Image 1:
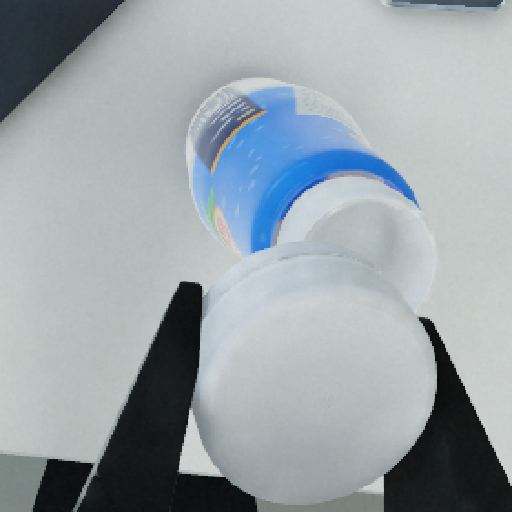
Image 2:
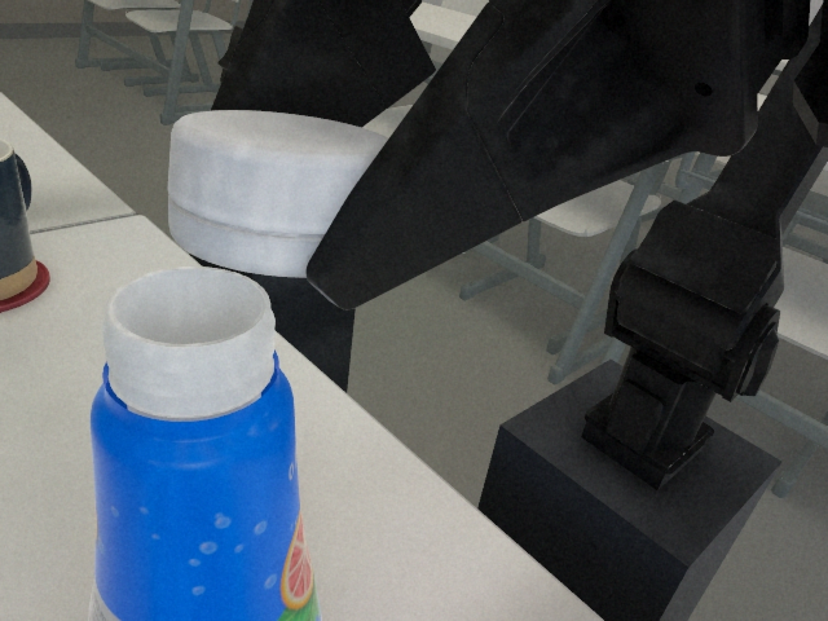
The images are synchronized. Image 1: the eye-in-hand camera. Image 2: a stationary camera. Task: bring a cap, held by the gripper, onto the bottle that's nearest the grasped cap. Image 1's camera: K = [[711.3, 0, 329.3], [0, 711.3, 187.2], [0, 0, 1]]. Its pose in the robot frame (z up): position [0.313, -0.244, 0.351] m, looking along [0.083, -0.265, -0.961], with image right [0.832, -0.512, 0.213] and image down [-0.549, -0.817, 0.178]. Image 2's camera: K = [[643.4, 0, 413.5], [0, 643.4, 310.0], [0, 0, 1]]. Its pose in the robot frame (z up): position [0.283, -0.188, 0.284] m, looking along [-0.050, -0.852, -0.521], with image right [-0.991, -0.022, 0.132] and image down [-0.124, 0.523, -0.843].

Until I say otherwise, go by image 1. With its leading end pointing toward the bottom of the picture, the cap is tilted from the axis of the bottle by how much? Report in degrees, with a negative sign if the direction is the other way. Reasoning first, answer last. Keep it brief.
Leading end at x=296, y=342
20 mm back along its center line: x=324, y=403
If it were straight, that would be at x=317, y=391
The difference has a component of 13.4 px toward the bottom of the picture
At about 5.9 px/mm, that's 13.4 / 5.9 = 2.3 mm
Its tail end leans asin(2.3 / 20) = 7° that way, so its leading end points toward the top of the picture
Answer: -7
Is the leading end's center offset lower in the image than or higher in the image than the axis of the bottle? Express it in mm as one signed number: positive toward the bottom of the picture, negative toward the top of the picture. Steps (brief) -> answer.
Leading end at x=296, y=342, bottle at x=367, y=268
Gap along the axis ≈ 19.9 mm
Pushed straight on, it lands at x=280, y=305
Its miss has a component of 31.9 px toward the bottom of the picture
Scale that way ≈ 4.5 px/mm
Offset = 31.9 / 4.5 = 7.1 mm
Answer: 7.1
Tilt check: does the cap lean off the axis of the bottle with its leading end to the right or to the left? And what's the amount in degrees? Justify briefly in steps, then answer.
Leading end at x=296, y=342
20 mm back along its center line: x=324, y=403
If it were straight, that would be at x=317, y=391
The difference has a component of 7.2 px to the right
At about 6.25 px/mm, that's 7.2 / 6.25 = 1.2 mm
Its tail end leans asin(1.2 / 20) = 3° that way, so its leading end points to the left
Answer: Left, 3°
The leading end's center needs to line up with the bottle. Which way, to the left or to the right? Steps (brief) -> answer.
Leading end at x=296, y=342, bottle at x=367, y=268
Gap along the axis ≈ 19.9 mm
Pushed straight on, it lands at x=280, y=305
Its miss has a component of 87.0 px to the left
Scale that way ≈ 4.61 px/mm
Offset = 87.0 / 4.61 = 18.9 mm
Answer: Right
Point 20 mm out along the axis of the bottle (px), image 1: x=395, y=298
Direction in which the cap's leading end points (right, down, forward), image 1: [-0.27, -0.29, 0.92]
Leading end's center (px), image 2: x=284, y=238
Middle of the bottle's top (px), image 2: x=190, y=303
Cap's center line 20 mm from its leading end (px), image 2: x=291, y=131
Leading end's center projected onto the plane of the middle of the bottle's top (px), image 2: x=281, y=325
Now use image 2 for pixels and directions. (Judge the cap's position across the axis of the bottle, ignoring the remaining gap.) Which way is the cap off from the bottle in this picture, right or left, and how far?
Right, 18.1 mm
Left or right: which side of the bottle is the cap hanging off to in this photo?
right
